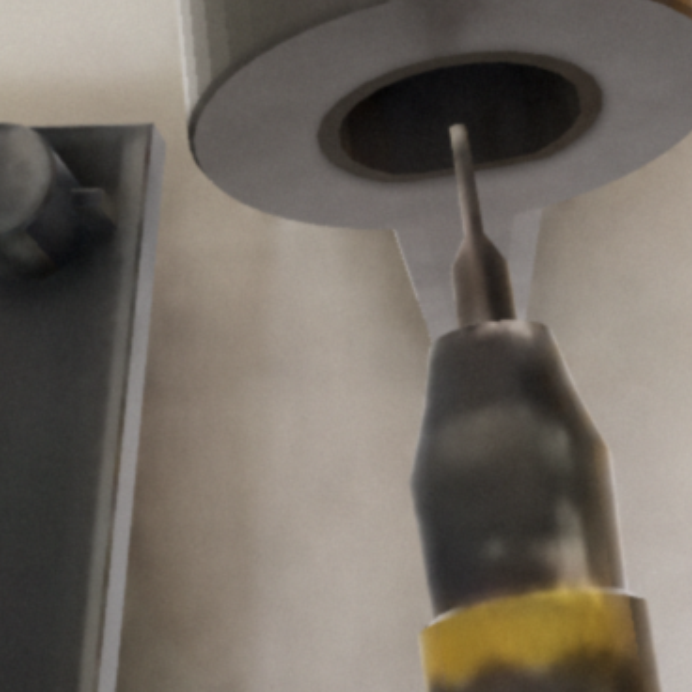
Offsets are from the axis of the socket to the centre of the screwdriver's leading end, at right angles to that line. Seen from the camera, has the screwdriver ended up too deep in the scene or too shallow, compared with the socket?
Too shallow
